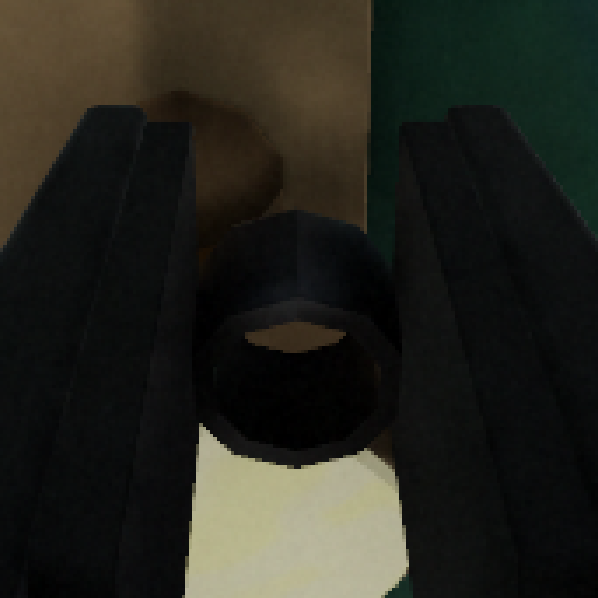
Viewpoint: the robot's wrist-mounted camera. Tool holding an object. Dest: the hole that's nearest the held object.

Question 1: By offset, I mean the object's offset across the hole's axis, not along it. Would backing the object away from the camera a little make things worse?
Yes
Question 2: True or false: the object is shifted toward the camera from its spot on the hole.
False
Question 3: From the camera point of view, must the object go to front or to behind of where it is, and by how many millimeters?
To front, 2.9 mm
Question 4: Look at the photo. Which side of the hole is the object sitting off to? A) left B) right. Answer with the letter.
B
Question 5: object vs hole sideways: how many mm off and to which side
8.9 mm, right
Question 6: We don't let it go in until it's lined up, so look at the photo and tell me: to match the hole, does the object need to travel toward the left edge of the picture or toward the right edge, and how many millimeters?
Toward the left edge, 8.9 mm
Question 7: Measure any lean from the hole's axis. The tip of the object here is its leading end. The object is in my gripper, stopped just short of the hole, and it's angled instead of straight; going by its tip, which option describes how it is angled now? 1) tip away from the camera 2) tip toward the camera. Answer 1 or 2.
2
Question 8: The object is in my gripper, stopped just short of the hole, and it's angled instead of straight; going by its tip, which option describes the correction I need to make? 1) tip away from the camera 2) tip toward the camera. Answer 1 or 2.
1
